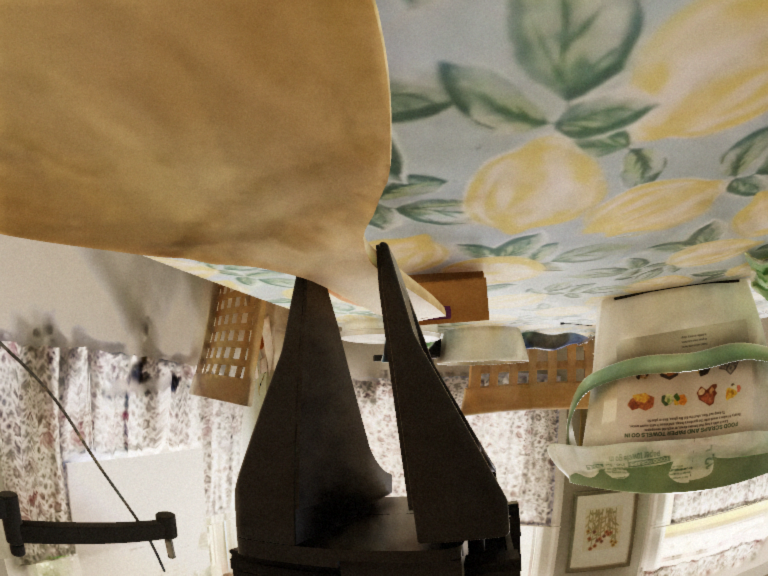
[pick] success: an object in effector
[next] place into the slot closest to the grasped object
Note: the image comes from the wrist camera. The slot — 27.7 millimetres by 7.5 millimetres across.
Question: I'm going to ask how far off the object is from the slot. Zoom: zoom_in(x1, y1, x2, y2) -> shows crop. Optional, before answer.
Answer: zoom_in(390, 260, 490, 360)
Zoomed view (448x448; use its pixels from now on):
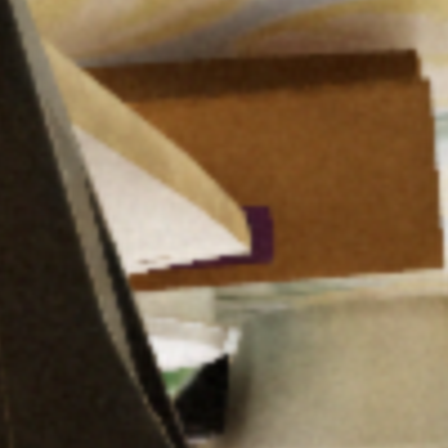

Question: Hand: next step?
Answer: Tilt the object's back end 4° to the right and 6° toward the bottom of the picture, pivoting on its leading end. Twist it 7° clockwise, as seen from its back end. Move the object 1.6 mm to the left and 0.8 mm toward the top of the picture. Then guide it straight in.
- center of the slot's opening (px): [161, 239]
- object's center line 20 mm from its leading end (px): [143, 236]
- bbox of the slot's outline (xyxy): [71, 212, 252, 270]
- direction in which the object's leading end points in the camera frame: [0.27, 0.15, 0.95]
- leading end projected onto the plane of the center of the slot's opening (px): [171, 245]
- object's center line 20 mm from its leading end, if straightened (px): [153, 252]
